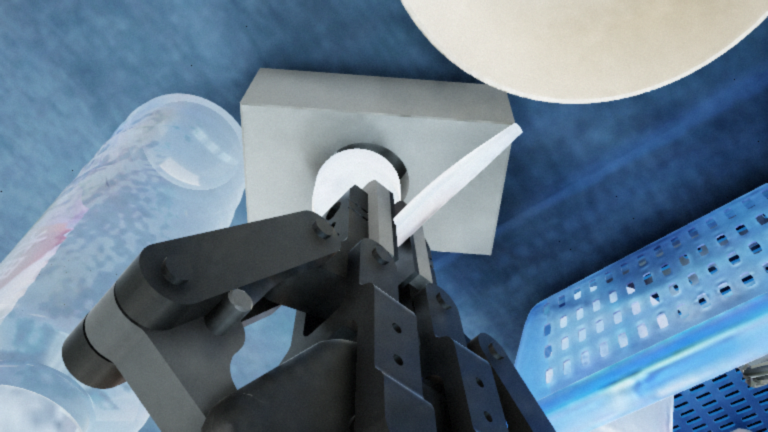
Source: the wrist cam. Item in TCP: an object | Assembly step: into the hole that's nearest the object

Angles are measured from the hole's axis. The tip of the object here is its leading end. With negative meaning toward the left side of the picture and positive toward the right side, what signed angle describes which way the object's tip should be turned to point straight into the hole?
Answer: +2°
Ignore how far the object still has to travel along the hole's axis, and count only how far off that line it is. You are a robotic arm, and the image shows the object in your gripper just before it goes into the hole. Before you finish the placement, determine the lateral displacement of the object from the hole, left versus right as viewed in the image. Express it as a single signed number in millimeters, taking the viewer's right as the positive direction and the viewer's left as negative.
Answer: -2 mm
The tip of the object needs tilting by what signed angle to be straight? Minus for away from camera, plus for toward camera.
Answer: +3°
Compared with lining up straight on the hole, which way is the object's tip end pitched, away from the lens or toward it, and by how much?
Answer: Away from the lens, 3°
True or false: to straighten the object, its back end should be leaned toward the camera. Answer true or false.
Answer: false
